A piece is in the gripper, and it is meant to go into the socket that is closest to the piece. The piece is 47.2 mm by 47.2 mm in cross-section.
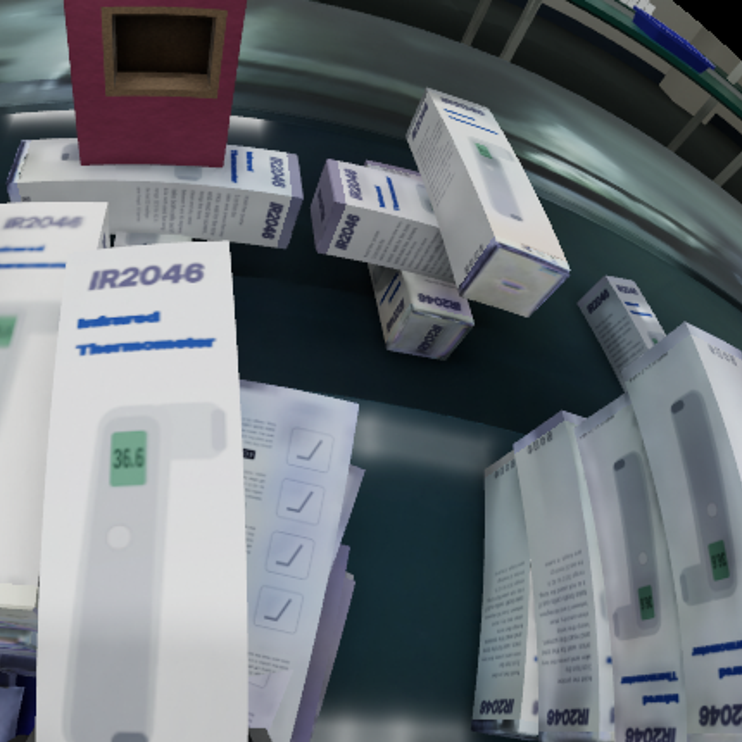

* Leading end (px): x=156, y=291
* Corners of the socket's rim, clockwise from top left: x=111, y=14, x=216, y=17, x=208, y=91, x=114, y=89
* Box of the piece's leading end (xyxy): [67, 238, 230, 338]
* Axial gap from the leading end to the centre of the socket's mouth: 172.9 mm
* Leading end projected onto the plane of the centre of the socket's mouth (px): x=162, y=68

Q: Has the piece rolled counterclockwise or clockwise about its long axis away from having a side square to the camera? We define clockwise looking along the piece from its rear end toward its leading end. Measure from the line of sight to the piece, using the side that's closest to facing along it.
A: Counterclockwise

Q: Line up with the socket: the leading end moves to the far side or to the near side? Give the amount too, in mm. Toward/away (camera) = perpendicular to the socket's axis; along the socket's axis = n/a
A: 10.3 mm to the near side

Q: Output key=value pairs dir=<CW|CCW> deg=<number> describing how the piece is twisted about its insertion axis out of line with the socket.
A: dir=CCW deg=8

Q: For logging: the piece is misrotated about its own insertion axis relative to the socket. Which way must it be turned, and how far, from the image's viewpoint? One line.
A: clockwise 8 degrees

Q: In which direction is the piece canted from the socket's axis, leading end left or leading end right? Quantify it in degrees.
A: 1° left
